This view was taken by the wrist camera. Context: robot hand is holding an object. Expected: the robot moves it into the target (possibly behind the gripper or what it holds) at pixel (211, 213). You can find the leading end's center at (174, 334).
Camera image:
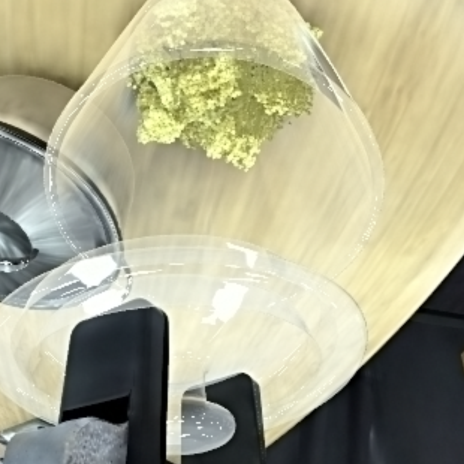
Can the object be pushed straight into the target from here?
Not yet. Swing the object's rear end 8.5° left, pivoting on its leading end. Shift the object 5.8 mm right and 23.6 mm to the near side. Then slide it straight in.
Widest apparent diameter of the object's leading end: 294 px
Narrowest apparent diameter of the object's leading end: 163 px
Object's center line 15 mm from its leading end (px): (175, 387)
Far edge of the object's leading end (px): (168, 393)
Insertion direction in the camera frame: [0.18, -0.67, 0.72]
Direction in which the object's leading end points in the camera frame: [0.03, -0.67, 0.74]
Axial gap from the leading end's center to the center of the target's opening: 20.8 mm
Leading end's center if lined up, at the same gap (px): (206, 279)
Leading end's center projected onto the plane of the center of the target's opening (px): (183, 272)
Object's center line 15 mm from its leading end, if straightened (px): (165, 386)
